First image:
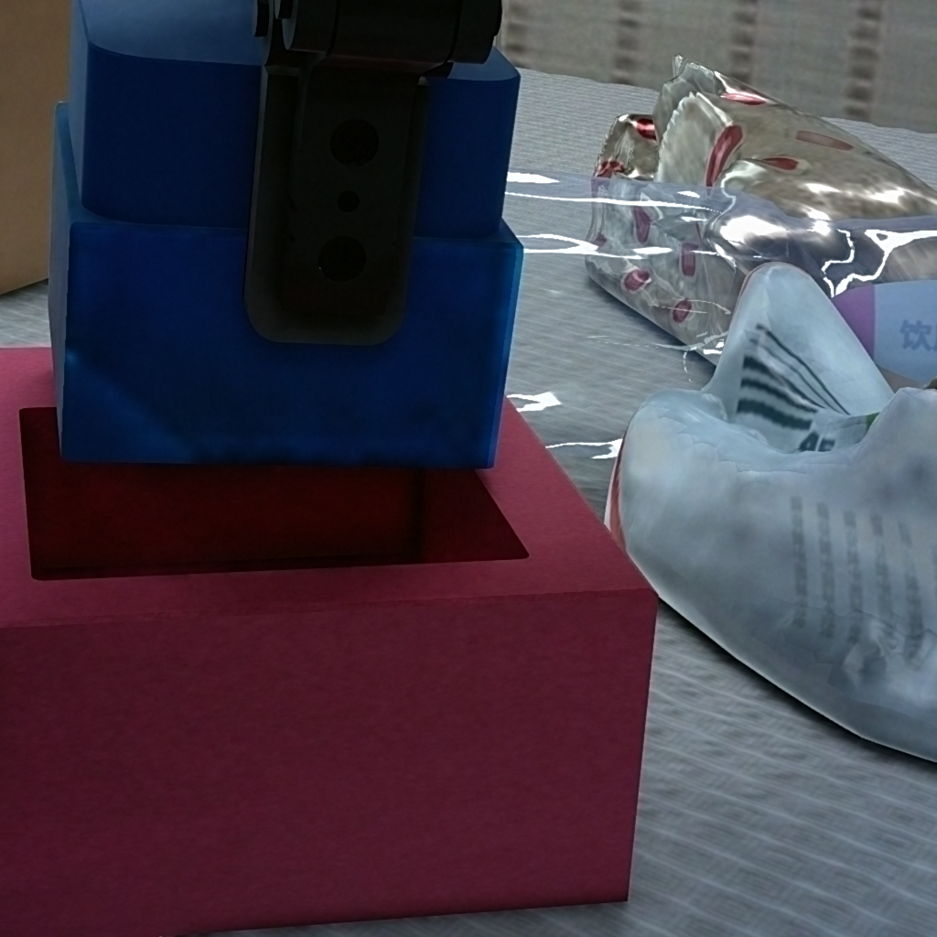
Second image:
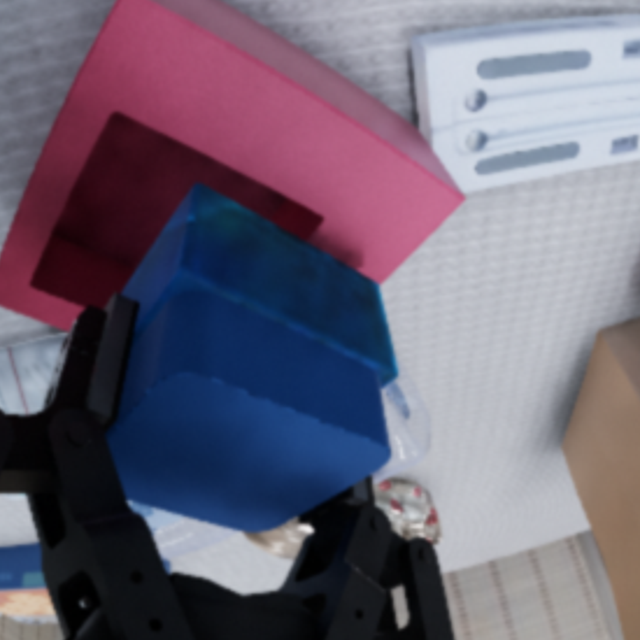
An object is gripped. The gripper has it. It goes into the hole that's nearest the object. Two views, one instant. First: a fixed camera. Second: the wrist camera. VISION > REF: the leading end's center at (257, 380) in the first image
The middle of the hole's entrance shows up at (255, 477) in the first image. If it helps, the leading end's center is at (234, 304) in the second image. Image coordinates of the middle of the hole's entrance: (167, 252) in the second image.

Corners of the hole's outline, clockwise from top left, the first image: (18, 407), (427, 398), (532, 558), (31, 581)
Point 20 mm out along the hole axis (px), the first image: (258, 351)
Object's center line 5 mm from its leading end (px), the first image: (259, 351)
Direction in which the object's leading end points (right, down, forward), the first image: [-0.12, 0.90, 0.41]
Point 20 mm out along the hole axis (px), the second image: (165, 297)
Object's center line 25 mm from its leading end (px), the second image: (231, 367)
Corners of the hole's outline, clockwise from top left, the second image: (113, 109), (326, 217), (209, 353), (28, 286)
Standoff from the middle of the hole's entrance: 6.8 mm
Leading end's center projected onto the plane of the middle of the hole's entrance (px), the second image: (233, 290)
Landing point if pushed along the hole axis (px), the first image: (256, 419)

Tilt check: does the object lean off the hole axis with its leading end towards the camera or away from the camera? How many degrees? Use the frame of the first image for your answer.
4° away

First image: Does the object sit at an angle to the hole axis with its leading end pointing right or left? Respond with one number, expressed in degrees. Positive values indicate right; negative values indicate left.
-3

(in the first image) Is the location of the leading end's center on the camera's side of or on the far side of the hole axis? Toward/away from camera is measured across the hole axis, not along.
Far side

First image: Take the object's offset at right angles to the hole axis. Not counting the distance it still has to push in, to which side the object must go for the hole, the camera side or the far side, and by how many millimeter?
To the camera side, 25.7 mm.

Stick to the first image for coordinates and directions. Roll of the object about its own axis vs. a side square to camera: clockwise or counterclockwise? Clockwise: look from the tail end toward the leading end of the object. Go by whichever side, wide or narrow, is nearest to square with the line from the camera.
Counterclockwise
